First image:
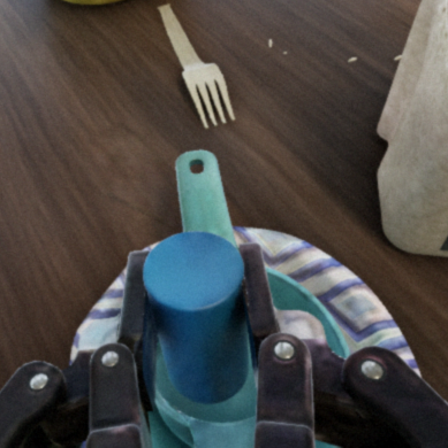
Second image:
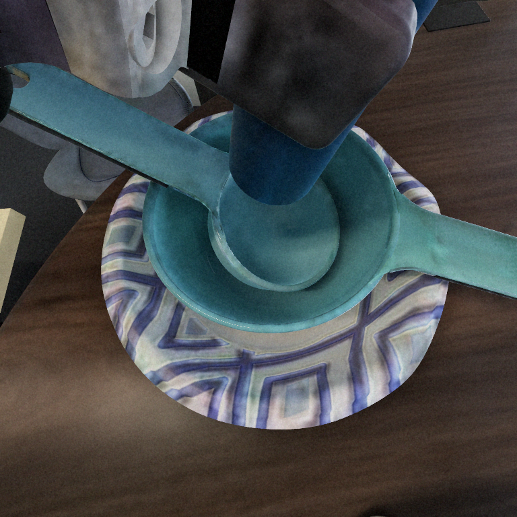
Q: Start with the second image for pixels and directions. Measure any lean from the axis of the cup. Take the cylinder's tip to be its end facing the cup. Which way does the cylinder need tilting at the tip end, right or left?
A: Right
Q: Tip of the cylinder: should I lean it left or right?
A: Right.
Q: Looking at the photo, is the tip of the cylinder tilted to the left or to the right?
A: To the left.
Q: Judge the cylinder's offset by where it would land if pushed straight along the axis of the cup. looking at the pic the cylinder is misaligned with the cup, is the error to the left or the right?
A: to the right
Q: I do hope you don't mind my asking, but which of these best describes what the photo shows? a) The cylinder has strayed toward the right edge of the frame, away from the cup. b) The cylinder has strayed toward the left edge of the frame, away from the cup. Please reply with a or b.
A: a
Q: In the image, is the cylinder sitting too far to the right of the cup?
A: Yes
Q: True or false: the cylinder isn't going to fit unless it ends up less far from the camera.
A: True
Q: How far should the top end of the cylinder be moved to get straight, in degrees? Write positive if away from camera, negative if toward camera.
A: +3°
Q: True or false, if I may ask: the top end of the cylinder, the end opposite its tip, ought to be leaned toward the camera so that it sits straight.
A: False
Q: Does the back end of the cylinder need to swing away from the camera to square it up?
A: Yes
